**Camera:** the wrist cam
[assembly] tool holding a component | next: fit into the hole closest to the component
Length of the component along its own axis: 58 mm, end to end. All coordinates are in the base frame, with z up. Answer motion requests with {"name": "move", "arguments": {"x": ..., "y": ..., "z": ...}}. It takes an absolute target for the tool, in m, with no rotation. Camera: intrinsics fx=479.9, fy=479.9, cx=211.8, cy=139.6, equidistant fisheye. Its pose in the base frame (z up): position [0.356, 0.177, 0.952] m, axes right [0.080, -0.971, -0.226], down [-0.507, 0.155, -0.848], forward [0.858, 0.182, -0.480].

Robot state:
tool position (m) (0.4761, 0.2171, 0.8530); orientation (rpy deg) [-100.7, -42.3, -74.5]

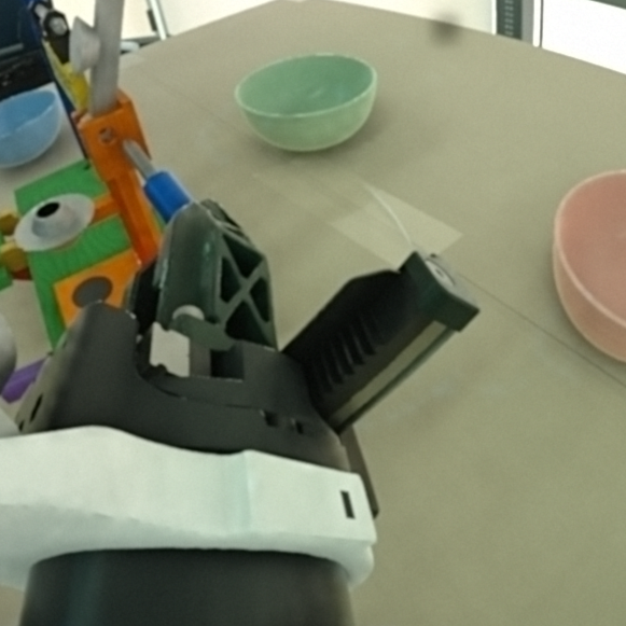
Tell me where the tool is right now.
(0.4761, 0.2171, 0.8530)
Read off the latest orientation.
[-100.7, -42.3, -74.5]
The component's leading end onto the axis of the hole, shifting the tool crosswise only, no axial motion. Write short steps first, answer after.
Now at (0.4761, 0.2171, 0.8530)
Move by (-0.0031, 0.0049, 0.0043)
x: 0.4761 - 0.0031 = 0.4730
y: 0.2171 + 0.0049 = 0.2220
z: 0.8530 + 0.0043 = 0.8573
=> {"name": "move", "arguments": {"x": 0.4730, "y": 0.2220, "z": 0.8573}}
